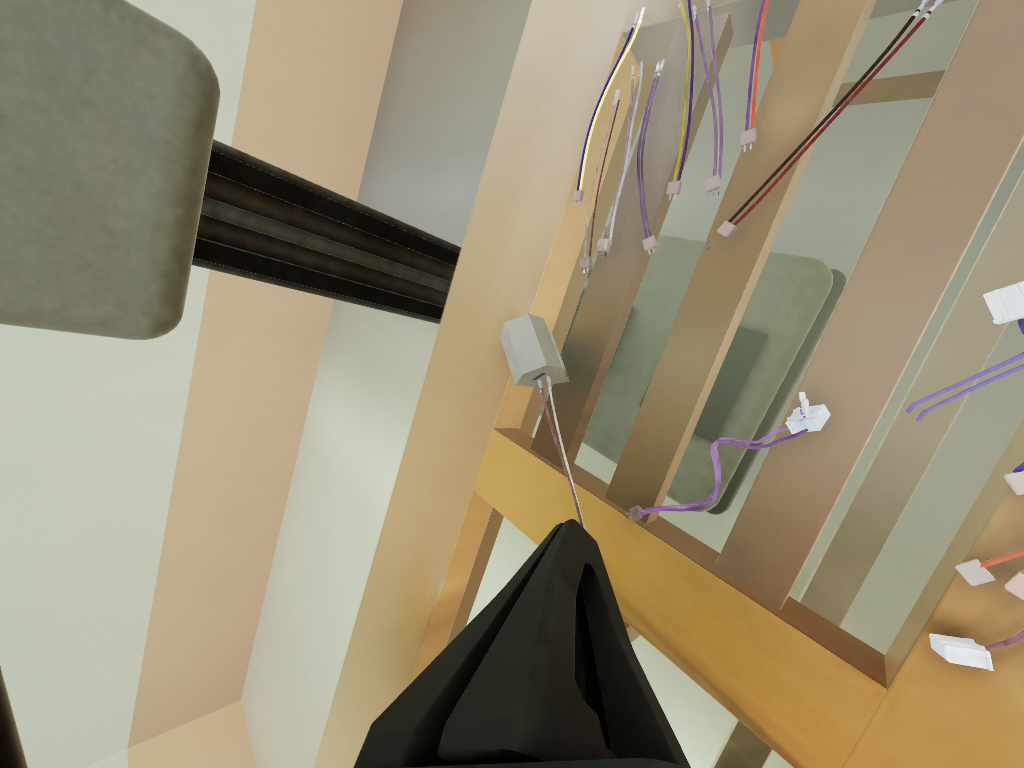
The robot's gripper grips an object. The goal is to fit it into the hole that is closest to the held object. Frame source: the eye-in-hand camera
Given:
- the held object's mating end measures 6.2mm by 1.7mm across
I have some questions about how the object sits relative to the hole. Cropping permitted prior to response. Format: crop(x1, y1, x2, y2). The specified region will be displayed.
crop(500, 360, 600, 460)
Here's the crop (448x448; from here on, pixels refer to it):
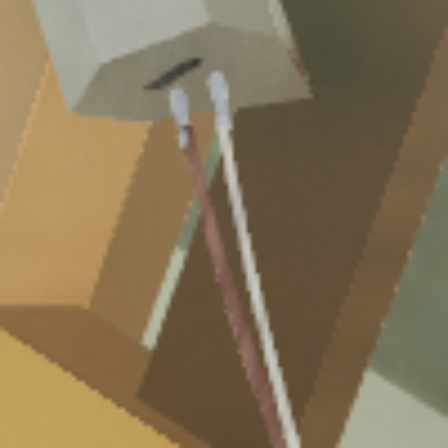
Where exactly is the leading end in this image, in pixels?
(195, 81)
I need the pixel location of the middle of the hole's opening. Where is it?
(173, 75)
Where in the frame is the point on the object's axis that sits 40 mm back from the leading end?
(273, 409)
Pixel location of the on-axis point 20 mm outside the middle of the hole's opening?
(230, 241)
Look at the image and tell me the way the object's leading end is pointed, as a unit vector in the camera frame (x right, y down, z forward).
[-0.13, -0.76, 0.63]
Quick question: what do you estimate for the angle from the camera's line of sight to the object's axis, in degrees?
51°
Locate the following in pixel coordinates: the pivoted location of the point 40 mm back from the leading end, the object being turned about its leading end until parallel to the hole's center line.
(321, 441)
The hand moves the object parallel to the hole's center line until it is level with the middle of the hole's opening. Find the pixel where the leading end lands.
(184, 50)
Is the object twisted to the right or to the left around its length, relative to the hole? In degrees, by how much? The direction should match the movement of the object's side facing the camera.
Can't tell exactly from this view: probably between 4° left and 32° right. A closer look or another angle would help.
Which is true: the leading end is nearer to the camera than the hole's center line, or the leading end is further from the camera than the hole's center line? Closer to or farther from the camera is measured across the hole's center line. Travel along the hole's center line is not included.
Nearer
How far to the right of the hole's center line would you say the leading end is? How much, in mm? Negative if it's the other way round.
2.0
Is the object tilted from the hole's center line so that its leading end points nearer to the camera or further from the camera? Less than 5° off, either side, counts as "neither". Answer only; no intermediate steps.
Further
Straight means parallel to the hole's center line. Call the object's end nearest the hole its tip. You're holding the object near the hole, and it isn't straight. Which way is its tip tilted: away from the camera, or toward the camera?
away
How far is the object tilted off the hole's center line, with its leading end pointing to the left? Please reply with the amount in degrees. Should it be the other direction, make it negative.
-5
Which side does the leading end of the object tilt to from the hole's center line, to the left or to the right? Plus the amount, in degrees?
Right, 5°
